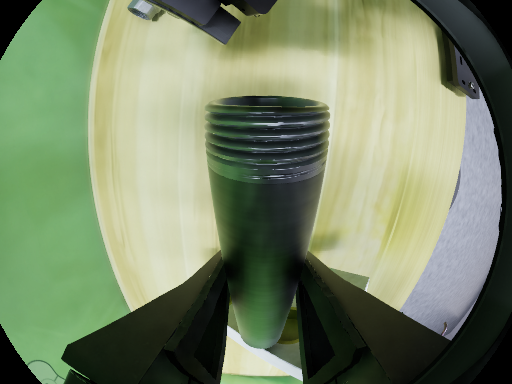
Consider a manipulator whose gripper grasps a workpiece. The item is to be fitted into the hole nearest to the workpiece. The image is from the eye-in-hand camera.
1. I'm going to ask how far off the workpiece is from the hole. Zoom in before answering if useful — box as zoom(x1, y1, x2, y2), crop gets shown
zoom(110, 124, 370, 384)
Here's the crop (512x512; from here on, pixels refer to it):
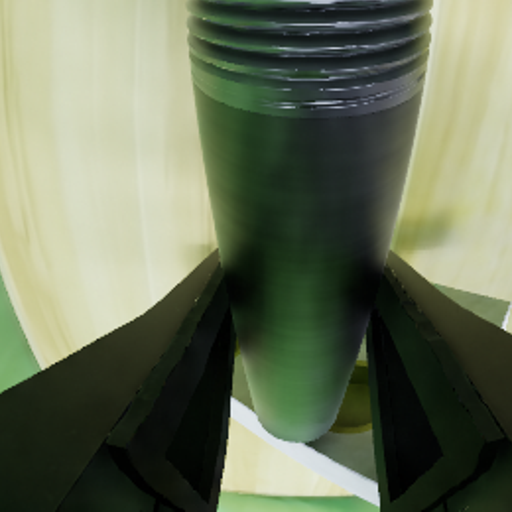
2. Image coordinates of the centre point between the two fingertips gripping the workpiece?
x=302, y=267
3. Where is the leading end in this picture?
x=296, y=405
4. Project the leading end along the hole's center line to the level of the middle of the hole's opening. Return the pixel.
x=298, y=413
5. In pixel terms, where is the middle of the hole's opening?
x=351, y=394
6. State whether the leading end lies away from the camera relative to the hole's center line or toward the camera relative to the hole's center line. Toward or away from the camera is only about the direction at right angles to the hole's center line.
toward
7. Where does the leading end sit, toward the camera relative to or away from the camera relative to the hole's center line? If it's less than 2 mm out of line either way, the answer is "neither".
toward
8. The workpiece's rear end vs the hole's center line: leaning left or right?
right
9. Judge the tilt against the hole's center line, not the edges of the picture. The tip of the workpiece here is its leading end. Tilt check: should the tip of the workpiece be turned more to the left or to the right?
right
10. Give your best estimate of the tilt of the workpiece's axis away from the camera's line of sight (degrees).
18
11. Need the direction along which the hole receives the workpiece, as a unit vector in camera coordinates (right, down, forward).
[0.14, 0.95, 0.29]
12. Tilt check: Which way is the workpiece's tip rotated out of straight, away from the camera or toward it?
The tip is rotated 16° away from the camera.
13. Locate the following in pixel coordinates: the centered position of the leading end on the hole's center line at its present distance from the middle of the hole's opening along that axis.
x=350, y=386
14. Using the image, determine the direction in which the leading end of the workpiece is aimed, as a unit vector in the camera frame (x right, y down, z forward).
[0.00, 0.85, 0.53]
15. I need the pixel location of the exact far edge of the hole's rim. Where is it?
x=344, y=366
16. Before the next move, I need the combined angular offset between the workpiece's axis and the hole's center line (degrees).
17
